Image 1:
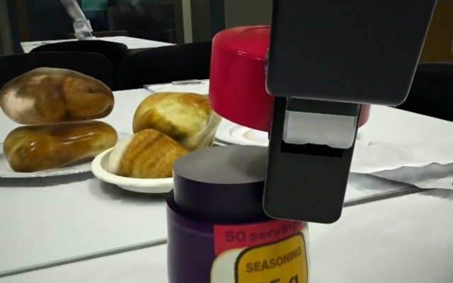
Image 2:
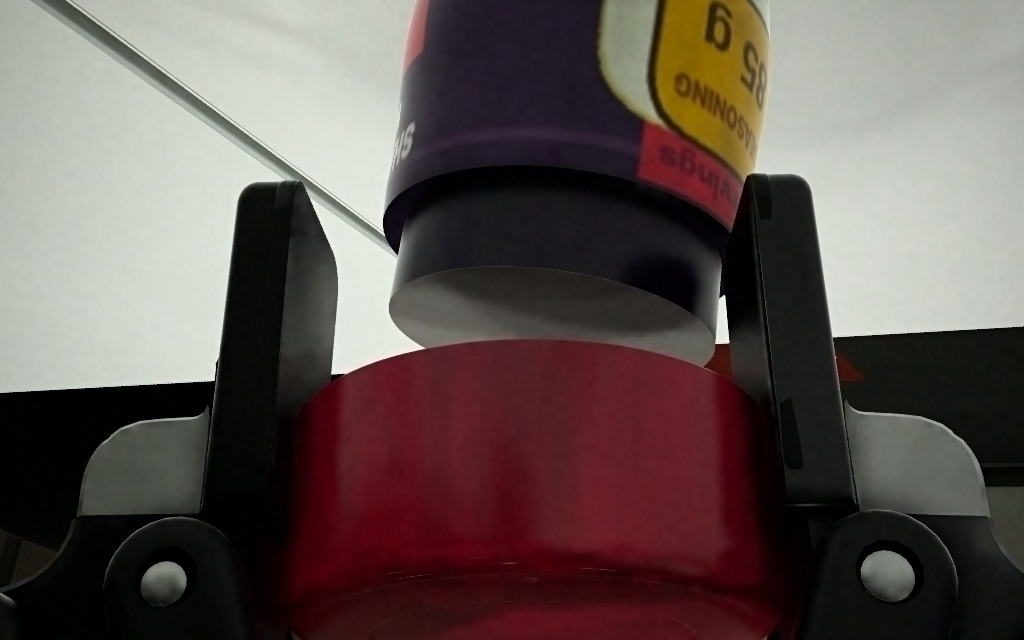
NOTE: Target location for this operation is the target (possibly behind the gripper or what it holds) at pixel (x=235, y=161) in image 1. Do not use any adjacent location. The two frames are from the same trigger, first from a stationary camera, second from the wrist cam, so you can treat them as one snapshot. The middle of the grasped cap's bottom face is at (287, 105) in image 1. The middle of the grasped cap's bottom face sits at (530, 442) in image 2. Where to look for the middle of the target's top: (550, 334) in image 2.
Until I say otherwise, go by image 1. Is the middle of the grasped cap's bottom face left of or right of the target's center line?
right
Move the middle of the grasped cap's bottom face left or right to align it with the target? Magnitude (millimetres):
17.4 mm left
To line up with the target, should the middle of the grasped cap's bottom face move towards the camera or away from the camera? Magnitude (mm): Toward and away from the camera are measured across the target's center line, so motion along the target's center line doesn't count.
1.4 mm away
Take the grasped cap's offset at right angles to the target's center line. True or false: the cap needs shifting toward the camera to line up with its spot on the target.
False
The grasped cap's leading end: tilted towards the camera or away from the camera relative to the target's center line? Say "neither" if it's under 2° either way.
away
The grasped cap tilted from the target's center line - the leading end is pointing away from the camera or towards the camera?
away
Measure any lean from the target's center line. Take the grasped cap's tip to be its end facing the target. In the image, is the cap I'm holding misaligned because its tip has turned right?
No
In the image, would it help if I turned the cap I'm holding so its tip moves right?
Yes
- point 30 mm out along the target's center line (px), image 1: (231, 71)
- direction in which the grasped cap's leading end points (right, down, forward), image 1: [-0.06, 0.91, 0.40]
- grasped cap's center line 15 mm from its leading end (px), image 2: (531, 579)
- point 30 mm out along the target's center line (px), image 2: (518, 568)
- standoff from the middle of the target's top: 19.0 mm
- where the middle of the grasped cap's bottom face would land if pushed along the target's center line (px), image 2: (552, 282)
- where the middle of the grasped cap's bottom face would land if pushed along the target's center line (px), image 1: (287, 162)
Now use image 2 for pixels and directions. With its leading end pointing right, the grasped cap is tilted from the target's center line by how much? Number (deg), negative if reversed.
-8
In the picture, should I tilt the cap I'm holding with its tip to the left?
No
